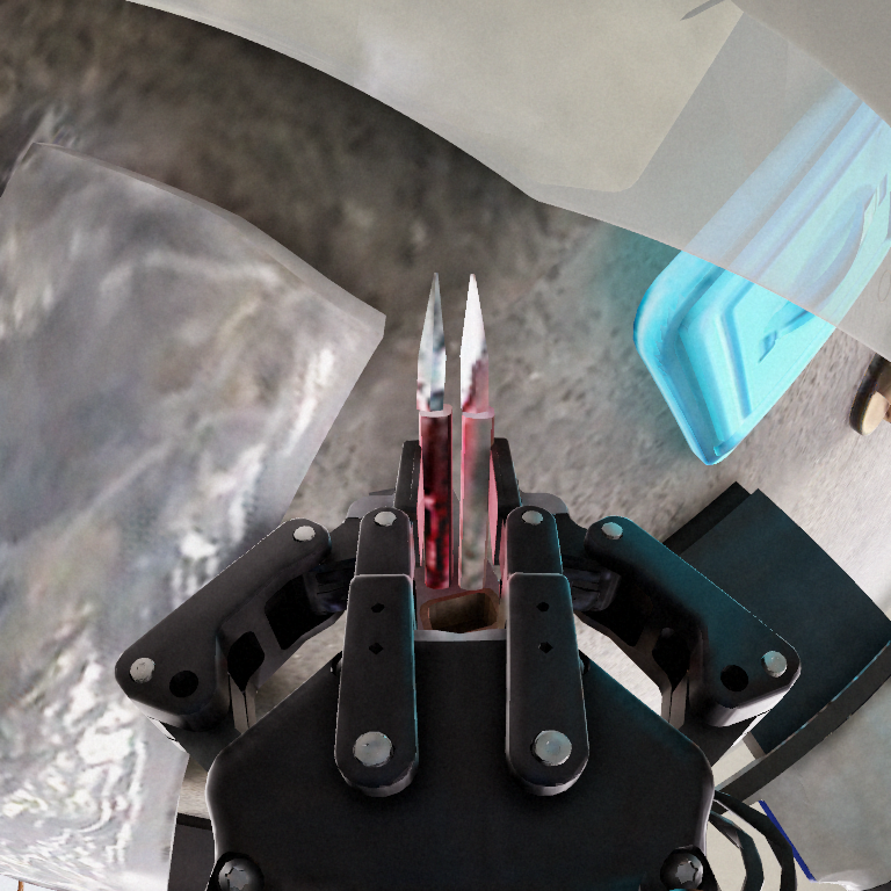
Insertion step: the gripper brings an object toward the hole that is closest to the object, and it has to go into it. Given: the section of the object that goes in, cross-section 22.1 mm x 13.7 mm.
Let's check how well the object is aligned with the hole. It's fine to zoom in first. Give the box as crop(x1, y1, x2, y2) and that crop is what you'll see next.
crop(280, 340, 670, 730)
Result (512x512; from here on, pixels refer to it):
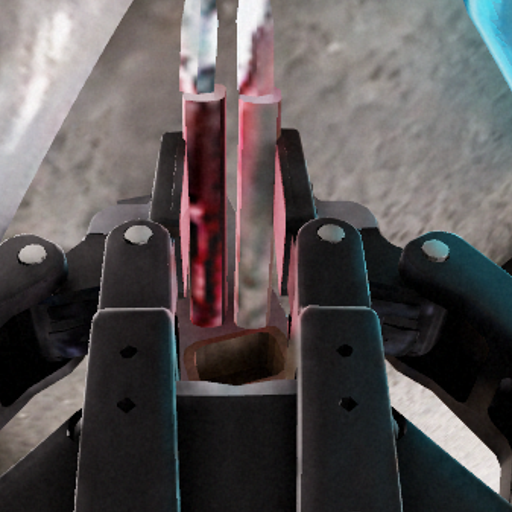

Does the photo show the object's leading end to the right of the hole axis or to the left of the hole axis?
left

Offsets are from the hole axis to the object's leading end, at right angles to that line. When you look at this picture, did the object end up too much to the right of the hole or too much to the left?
left

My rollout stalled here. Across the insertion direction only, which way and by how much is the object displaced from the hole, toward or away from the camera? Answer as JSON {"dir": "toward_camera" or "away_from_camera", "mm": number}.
{"dir": "away_from_camera", "mm": 14}

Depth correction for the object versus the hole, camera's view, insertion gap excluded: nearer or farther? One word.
nearer

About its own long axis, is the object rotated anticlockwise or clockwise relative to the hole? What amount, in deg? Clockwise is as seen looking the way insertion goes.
18 deg clockwise

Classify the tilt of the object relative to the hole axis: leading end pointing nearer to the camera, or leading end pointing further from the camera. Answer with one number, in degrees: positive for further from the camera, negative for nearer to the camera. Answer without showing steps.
-12

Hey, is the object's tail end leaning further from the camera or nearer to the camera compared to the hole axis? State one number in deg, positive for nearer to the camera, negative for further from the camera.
-12
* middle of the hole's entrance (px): [239, 360]
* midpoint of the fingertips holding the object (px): [231, 163]
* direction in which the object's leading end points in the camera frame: [0.00, 0.93, 0.37]
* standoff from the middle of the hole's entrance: 3 mm
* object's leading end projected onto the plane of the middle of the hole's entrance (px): [230, 320]
